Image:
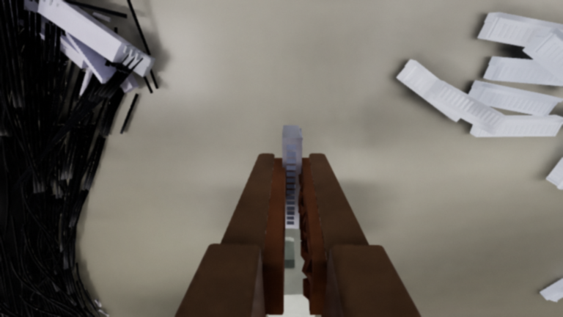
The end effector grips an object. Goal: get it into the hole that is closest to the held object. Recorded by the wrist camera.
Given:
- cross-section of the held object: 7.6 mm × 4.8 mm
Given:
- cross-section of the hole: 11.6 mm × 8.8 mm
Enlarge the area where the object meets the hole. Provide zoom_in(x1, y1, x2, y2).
zoom_in(220, 150, 380, 310)
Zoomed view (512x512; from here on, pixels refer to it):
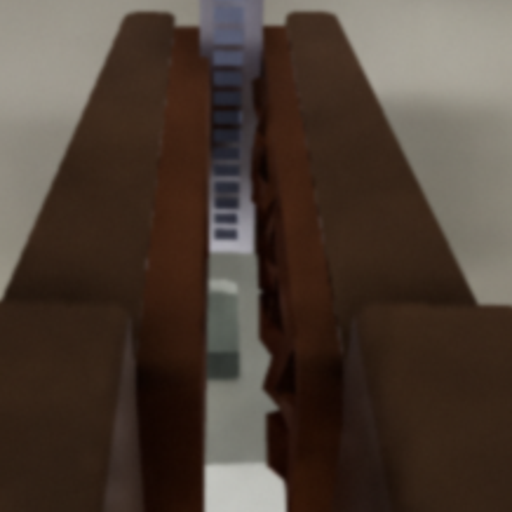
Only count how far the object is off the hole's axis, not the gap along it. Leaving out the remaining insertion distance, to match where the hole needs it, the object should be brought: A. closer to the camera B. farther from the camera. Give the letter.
A
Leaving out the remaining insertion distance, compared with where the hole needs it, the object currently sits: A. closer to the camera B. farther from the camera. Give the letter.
B
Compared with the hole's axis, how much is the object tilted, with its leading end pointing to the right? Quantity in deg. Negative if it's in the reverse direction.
-9
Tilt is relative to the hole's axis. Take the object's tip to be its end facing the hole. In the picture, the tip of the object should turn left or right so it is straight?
right
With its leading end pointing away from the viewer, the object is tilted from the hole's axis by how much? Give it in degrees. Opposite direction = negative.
-7
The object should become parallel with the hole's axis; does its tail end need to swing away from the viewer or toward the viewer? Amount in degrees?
toward, 7 deg
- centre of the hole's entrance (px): [199, 328]
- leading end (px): [227, 222]
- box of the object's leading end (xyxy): [202, 194, 253, 254]
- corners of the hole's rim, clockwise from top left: [164, 282], [237, 278], [239, 379], [158, 382]
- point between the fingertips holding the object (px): [229, 83]
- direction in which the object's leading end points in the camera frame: [0.01, 0.83, 0.55]
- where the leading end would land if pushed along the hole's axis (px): [245, 308]
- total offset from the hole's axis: 5.6 mm
